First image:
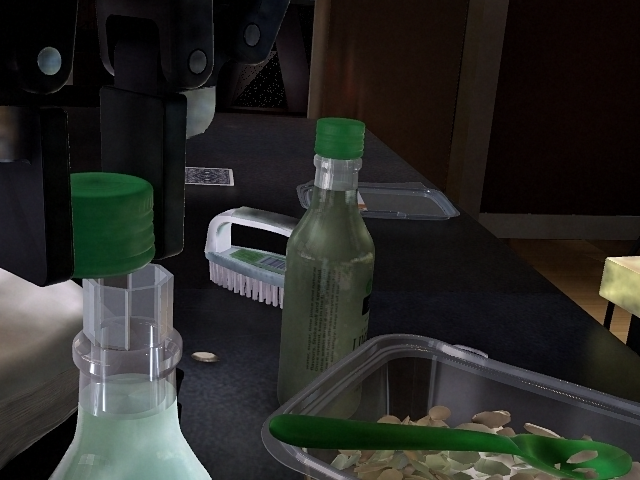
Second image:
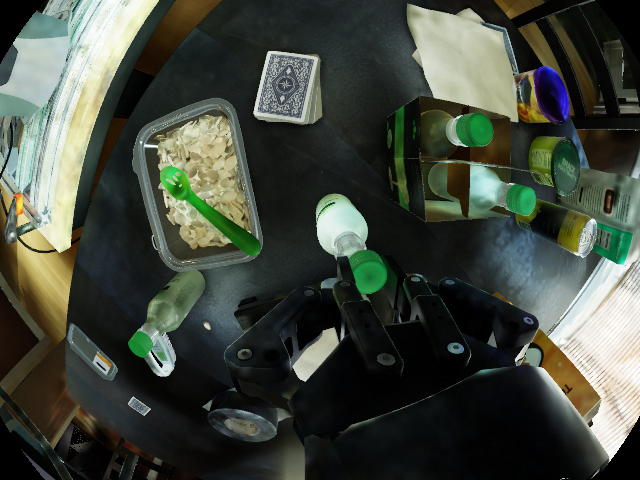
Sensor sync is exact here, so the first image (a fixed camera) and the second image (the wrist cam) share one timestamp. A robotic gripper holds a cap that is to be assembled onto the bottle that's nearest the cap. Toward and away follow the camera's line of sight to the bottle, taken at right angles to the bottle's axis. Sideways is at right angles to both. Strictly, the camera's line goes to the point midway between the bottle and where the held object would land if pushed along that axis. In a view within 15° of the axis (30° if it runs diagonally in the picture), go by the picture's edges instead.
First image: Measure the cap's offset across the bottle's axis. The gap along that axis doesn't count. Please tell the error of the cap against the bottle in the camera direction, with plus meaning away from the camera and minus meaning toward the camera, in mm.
-1.8 mm
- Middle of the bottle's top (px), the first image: [128, 275]
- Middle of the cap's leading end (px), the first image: [96, 261]
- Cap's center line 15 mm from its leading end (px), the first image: [95, 196]
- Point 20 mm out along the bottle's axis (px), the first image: [128, 190]
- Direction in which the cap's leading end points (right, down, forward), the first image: [-0.06, 0.95, 0.30]
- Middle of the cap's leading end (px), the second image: [363, 265]
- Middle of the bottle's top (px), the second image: [353, 260]
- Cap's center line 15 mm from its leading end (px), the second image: [368, 275]
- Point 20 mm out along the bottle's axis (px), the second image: [358, 272]
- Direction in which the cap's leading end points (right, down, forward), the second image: [-0.04, -0.33, 0.94]
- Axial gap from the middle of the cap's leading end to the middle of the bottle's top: 4.1 mm
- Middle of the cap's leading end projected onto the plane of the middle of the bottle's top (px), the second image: [362, 263]
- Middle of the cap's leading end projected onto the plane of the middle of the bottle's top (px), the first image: [97, 278]

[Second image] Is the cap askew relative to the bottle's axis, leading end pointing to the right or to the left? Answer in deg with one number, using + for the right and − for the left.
0

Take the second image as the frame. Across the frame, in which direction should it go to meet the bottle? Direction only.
left

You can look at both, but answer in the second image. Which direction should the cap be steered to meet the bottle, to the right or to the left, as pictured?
It should be steered to the left.
